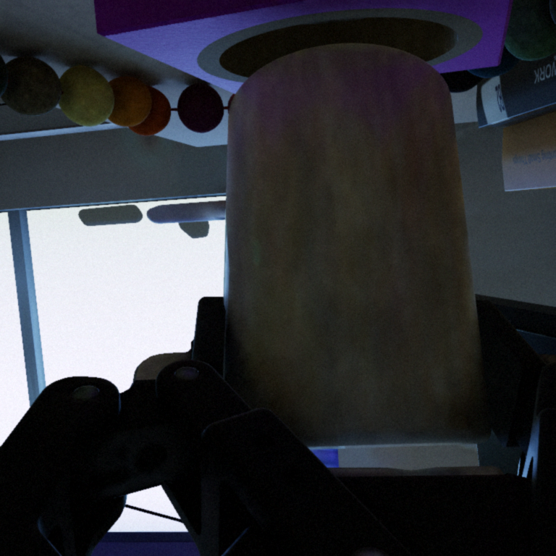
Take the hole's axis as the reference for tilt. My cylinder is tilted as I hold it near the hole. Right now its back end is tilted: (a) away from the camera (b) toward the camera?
b
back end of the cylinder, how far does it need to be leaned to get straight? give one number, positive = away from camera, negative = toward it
+24°
